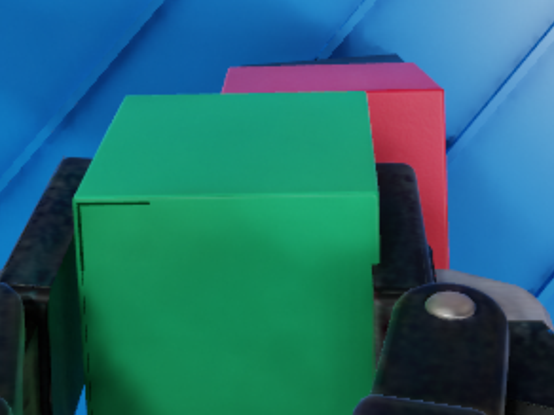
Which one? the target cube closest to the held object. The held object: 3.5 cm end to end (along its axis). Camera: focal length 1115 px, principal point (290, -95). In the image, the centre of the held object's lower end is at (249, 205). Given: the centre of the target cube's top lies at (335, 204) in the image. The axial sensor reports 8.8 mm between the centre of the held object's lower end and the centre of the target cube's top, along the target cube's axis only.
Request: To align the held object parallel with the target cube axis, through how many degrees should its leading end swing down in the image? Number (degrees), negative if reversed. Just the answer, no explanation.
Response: 11.2
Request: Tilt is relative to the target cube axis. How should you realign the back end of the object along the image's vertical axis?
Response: Tilt it up
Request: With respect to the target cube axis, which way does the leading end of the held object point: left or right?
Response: right
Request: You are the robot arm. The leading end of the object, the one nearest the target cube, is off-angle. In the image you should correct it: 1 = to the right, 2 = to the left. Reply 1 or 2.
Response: 2
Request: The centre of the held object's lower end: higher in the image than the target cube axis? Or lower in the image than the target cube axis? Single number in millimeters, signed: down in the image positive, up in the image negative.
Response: -2.0
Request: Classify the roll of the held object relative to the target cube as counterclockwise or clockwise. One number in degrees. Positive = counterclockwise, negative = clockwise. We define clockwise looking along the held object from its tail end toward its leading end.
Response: 0.2
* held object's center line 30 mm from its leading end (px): (233, 313)
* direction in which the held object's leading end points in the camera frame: [0.03, -0.17, 0.99]
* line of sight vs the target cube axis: 14.1°
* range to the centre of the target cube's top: 18.0 cm
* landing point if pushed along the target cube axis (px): (250, 192)
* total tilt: 11.5°
